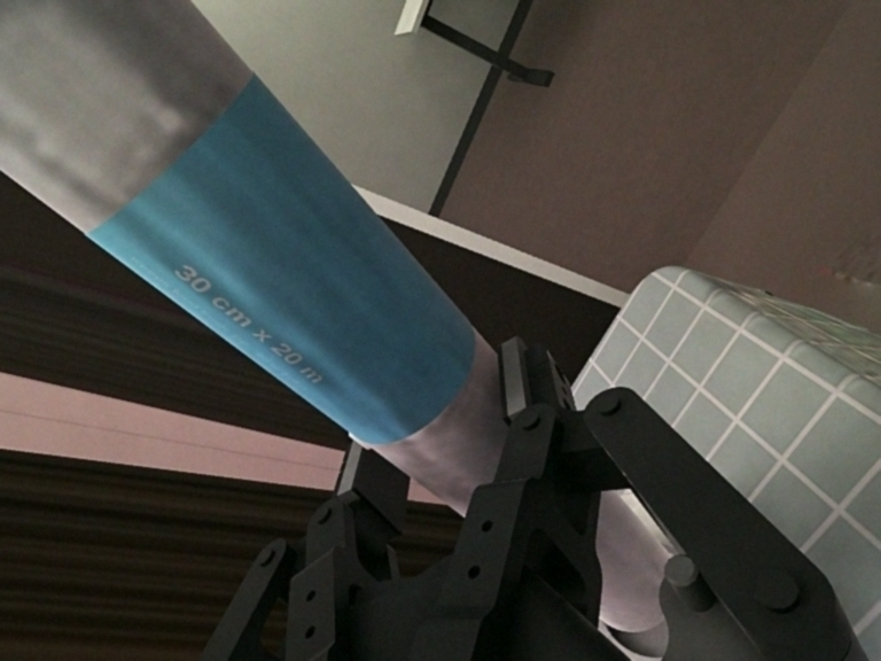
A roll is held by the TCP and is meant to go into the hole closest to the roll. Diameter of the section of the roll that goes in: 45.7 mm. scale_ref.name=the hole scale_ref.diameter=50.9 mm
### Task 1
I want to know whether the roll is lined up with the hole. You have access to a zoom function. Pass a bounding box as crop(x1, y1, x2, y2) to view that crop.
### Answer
crop(480, 340, 790, 650)
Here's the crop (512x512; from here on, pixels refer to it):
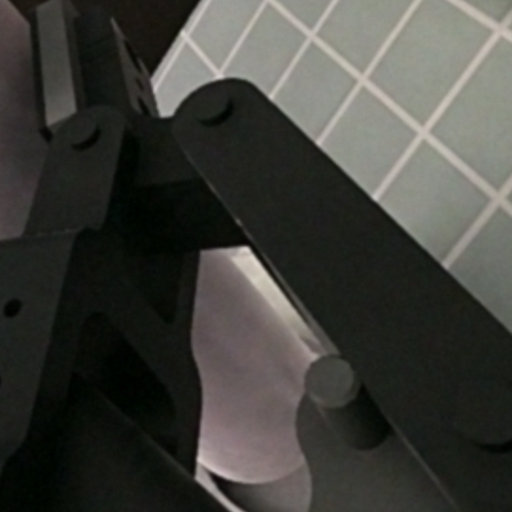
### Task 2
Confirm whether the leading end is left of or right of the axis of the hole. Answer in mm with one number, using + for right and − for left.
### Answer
-4.2
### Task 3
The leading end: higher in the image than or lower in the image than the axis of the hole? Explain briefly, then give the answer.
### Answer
Leading end at [248, 398], hole at [278, 428]
Gap along the axis ≈ 16.3 mm
Pushed straight in, it lands at [260, 415]
Its miss has a component of 14.8 px up in the image
Scale that way ≈ 3.61 px/mm
Offset = 14.8 / 3.61 = 4.1 mm
Answer: higher
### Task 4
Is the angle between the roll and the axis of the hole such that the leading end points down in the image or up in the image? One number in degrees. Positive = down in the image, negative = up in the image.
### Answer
1
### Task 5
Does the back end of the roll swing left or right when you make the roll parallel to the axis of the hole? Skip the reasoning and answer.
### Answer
right
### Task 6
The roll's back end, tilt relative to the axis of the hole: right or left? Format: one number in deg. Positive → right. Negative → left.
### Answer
-7
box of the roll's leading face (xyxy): [174, 320, 329, 484]
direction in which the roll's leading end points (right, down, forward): [0.56, 0.60, 0.58]
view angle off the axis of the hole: 18°
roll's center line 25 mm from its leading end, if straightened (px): [227, 368]
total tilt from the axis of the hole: 7°
